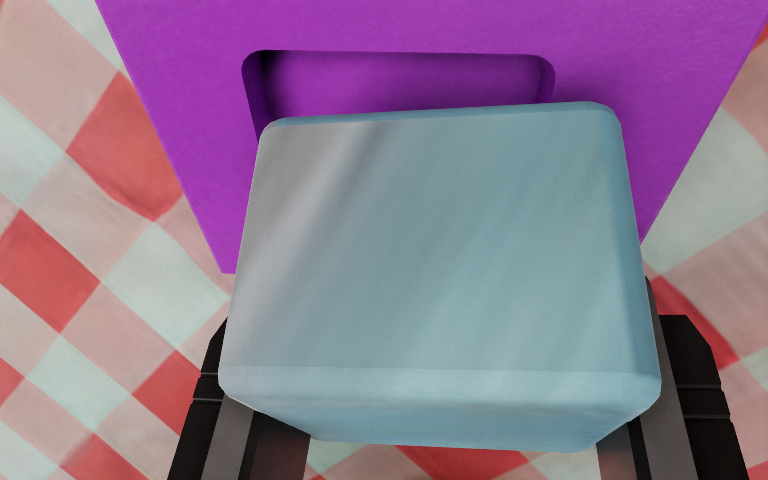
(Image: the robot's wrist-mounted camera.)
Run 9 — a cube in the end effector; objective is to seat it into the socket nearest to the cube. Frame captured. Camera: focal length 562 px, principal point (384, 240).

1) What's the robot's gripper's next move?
Swing the cube's tail end 11° to the near side, pivoting on its leading end. Roll it 6° clockwise, as seen from its tail end. Move the cube 8.5 mm left and 5.1 mm to the far side. Then guide it straight in.

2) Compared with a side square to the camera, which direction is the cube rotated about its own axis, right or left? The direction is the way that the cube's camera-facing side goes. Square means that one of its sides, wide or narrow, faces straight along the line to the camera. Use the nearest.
Left
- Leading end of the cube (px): (439, 197)
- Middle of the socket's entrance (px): (395, 171)
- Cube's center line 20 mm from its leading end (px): (438, 303)
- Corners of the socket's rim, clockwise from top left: (227, 49), (567, 54), (512, 256), (284, 247)
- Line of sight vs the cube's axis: 60°
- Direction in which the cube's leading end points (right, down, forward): [0.05, -0.90, 0.43]
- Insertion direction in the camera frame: [0.07, -0.80, 0.60]
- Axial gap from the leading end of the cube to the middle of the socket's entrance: 10.9 mm
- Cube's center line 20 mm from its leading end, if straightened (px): (438, 293)
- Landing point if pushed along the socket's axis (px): (440, 154)
